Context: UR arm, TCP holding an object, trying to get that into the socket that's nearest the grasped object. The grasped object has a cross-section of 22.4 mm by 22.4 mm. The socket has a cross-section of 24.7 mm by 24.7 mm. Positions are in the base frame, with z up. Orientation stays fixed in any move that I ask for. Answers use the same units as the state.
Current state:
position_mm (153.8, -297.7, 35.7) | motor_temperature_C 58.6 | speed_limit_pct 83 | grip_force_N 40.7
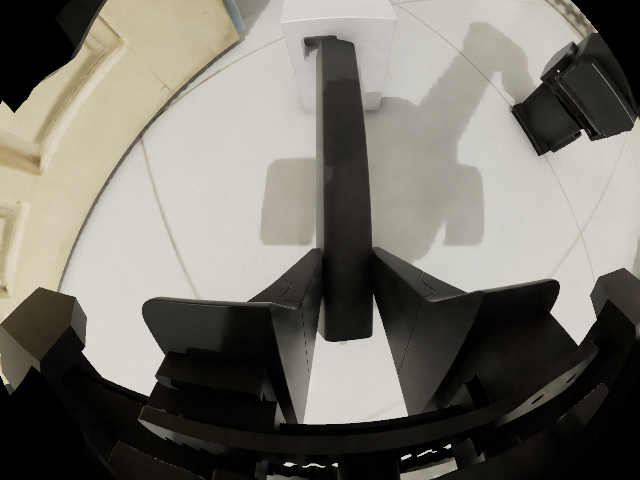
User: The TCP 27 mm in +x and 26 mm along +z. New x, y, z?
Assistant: (180.8, -297.7, 61.7)

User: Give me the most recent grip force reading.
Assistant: 40.7 N
